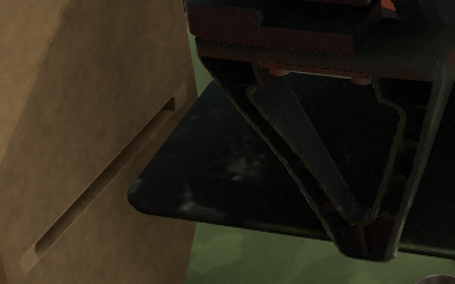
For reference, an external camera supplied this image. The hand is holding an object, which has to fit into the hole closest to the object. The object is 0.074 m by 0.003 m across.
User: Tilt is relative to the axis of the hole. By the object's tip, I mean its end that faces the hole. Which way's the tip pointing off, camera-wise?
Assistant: Toward the camera.
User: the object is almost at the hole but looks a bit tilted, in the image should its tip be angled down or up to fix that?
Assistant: its tip should be angled up.
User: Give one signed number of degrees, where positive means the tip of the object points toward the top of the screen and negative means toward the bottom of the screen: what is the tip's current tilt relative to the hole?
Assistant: -3
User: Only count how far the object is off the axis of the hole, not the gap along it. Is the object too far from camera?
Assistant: Yes
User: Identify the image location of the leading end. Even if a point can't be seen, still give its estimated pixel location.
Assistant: [172, 134]
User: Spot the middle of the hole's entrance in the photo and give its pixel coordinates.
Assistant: [108, 174]
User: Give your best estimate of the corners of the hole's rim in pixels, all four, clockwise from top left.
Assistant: [173, 95], [175, 110], [36, 261], [33, 245]
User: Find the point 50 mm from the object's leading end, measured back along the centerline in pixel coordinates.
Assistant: [338, 156]
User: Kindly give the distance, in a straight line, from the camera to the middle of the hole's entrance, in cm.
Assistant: 64.4 cm
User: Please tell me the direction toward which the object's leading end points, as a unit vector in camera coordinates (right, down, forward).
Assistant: [-0.89, -0.13, 0.43]
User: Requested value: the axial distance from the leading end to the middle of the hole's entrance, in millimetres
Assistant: 2.8 mm
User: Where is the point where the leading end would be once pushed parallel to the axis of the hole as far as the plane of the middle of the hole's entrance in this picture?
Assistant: [164, 132]
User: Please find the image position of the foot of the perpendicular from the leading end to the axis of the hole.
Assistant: [116, 176]
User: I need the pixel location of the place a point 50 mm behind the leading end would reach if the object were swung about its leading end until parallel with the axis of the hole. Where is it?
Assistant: [332, 163]
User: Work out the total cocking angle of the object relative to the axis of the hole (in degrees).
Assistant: 5 degrees
